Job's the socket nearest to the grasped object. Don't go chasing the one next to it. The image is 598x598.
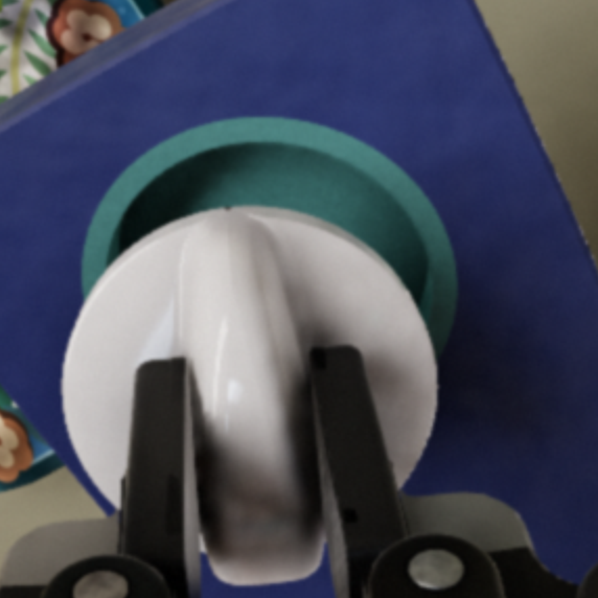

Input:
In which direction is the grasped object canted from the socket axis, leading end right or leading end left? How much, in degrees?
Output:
5° left
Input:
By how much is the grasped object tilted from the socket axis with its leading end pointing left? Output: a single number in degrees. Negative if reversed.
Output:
+5
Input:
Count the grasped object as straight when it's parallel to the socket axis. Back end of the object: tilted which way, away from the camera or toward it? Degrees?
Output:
Toward the camera, 12°
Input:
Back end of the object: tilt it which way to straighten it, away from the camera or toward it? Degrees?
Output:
Away from the camera, 12°
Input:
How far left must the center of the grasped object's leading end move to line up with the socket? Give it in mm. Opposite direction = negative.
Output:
-0.5
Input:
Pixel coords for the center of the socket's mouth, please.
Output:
[267, 295]
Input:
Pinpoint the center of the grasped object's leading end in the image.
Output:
[249, 383]
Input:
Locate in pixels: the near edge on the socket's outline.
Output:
[291, 144]
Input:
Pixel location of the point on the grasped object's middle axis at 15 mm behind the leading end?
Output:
[251, 433]
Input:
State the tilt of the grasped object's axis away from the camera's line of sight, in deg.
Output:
24
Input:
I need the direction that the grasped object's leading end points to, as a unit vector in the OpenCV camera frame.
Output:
[0.00, -0.37, 0.93]
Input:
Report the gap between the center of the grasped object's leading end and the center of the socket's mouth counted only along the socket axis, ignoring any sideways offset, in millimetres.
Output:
23.6
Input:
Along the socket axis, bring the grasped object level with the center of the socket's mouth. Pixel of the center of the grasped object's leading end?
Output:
[263, 296]
